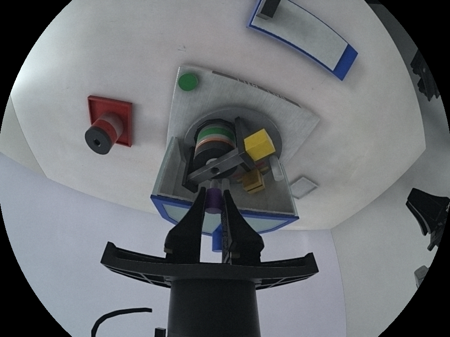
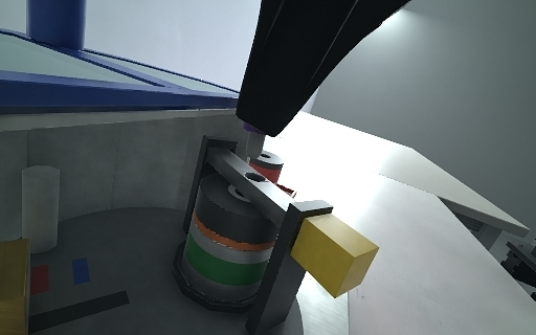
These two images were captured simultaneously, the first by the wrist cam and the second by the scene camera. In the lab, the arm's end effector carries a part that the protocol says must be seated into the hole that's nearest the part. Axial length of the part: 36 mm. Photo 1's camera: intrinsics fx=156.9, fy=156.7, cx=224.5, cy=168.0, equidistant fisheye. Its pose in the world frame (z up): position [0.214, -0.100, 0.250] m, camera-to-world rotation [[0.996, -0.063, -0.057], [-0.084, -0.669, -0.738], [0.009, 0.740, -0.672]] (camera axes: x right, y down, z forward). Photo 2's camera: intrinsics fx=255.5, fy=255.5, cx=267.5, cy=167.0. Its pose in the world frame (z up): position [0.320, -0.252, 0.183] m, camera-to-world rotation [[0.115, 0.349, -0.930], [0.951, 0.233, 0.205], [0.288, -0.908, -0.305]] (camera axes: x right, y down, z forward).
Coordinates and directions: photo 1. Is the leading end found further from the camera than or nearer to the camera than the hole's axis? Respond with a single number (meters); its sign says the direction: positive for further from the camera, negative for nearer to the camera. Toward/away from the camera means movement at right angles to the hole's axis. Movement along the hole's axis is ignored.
0.004

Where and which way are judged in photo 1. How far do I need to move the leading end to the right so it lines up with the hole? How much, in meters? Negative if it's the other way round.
0.000

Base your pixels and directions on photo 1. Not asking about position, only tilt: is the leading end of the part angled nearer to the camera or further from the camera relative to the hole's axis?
nearer

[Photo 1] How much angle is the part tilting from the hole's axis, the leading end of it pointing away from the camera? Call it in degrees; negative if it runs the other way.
-4
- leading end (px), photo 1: (214, 180)
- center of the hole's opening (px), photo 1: (215, 170)
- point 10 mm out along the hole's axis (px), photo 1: (215, 177)
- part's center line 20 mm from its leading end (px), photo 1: (213, 196)
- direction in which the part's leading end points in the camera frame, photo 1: [0.01, -0.78, 0.62]
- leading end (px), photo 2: (252, 157)
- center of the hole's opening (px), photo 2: (254, 177)
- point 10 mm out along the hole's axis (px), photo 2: (260, 159)
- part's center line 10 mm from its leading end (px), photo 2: (256, 138)
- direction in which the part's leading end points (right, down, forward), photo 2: [-0.22, 0.93, 0.30]
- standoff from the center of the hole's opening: 0.010 m
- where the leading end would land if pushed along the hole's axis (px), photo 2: (247, 174)
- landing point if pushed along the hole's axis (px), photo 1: (215, 173)

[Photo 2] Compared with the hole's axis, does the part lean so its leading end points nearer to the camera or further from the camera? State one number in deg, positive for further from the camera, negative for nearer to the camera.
-1
